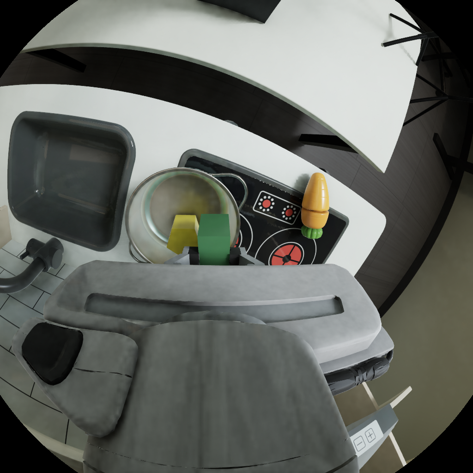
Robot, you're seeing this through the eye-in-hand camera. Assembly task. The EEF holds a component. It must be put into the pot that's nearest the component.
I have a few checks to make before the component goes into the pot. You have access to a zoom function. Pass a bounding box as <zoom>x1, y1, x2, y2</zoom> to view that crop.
<zoom>50, 90, 340, 380</zoom>
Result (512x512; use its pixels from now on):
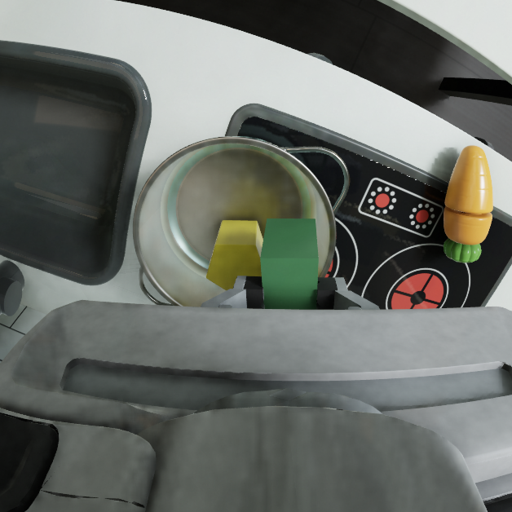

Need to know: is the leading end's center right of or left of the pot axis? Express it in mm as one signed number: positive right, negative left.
33.8

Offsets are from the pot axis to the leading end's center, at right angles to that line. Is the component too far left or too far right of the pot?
right

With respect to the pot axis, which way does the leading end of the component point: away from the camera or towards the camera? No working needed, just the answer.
Towards

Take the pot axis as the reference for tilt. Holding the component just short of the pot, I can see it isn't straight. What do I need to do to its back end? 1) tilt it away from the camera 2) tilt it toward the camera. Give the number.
2

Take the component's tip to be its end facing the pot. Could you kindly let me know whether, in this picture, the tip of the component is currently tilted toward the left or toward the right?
The tip is tilted toward the right.

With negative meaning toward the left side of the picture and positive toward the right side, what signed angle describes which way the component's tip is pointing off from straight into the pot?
+4.8°
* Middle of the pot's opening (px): [232, 243]
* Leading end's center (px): [291, 247]
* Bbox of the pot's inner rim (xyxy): [137, 142, 330, 322]
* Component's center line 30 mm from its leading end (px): [290, 280]
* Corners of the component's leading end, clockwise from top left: [266, 218], [315, 218], [313, 273], [269, 273]
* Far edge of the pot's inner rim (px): [235, 322]
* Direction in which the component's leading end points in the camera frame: [-0.07, -0.57, 0.82]
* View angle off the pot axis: 26.0°
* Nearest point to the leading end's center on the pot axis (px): [231, 246]
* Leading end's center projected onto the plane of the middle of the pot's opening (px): [290, 244]
